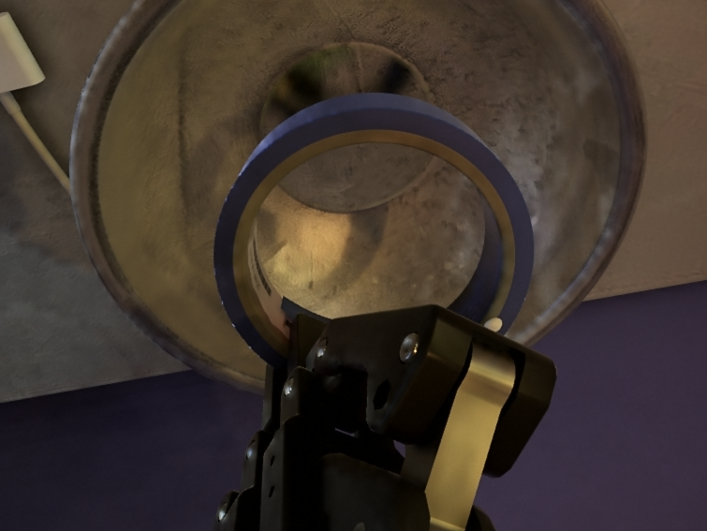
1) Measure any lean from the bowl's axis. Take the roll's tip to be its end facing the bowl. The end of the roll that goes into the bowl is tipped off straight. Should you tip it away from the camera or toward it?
toward

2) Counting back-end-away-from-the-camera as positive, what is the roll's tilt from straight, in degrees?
-12.5 degrees

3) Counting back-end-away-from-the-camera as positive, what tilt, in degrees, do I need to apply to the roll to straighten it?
12.5 degrees

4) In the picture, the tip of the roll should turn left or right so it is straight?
left

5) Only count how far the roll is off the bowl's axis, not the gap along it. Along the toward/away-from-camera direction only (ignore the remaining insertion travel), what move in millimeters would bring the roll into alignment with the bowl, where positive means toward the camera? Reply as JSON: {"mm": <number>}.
{"mm": -3.9}

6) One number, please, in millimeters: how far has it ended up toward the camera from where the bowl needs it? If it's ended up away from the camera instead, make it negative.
+3.9 mm

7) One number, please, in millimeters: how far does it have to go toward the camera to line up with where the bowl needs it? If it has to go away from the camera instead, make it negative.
-3.9 mm
